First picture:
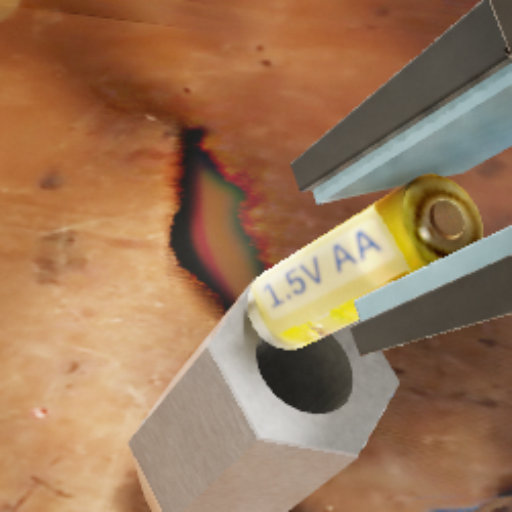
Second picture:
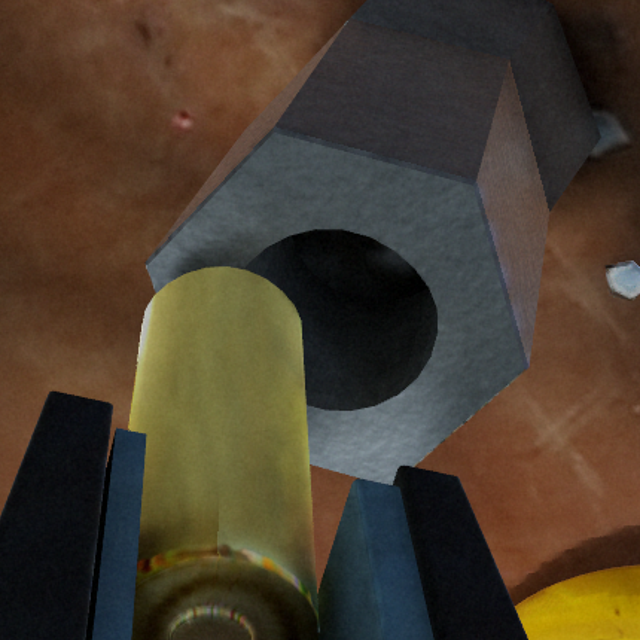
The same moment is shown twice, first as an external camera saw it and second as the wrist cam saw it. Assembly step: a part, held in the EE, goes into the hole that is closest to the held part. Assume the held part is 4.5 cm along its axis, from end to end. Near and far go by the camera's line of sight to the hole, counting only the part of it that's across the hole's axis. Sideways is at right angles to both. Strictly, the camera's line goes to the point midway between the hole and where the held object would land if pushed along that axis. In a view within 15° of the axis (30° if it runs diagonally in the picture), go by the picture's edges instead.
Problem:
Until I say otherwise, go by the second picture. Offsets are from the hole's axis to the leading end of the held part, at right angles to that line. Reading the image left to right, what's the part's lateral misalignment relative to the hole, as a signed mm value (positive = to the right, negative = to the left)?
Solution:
-8.6 mm
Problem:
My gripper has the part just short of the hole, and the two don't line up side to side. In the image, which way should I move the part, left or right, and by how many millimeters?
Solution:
Right, 8.6 mm
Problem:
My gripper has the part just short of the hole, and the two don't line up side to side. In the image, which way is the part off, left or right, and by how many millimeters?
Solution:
Left, 8.6 mm
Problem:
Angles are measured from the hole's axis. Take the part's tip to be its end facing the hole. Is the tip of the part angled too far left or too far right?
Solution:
Too far left
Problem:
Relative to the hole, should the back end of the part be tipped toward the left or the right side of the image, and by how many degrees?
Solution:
Toward the left side, 12.2 degrees
